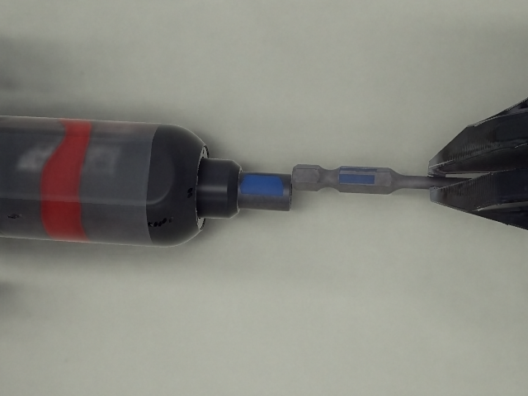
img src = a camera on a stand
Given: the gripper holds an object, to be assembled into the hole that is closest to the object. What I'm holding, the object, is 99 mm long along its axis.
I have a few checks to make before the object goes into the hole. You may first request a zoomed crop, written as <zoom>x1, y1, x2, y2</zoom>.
<zoom>260, 100, 400, 240</zoom>
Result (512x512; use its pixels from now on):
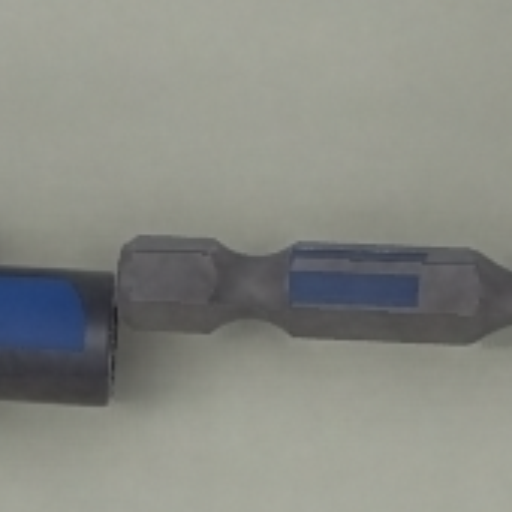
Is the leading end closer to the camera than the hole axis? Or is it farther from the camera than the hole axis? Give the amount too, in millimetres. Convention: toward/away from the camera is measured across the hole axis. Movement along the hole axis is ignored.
Can't tell exactly from this view: somewhere between 28.0 mm closer and 2.0 mm farther. I'd look again from closer, or from another side.
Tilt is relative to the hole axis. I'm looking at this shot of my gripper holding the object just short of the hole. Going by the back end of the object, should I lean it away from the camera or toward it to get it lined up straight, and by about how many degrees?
Away from the camera, 4°
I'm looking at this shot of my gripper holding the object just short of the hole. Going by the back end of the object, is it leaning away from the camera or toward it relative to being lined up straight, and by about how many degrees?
Toward the camera, 4°
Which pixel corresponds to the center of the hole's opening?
(114, 339)
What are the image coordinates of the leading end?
(120, 282)
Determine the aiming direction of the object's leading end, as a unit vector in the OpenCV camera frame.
[-0.99, -0.05, 0.13]
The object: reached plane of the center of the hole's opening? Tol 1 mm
yes
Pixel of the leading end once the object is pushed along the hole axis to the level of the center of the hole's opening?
(115, 281)
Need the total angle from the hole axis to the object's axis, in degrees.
4°
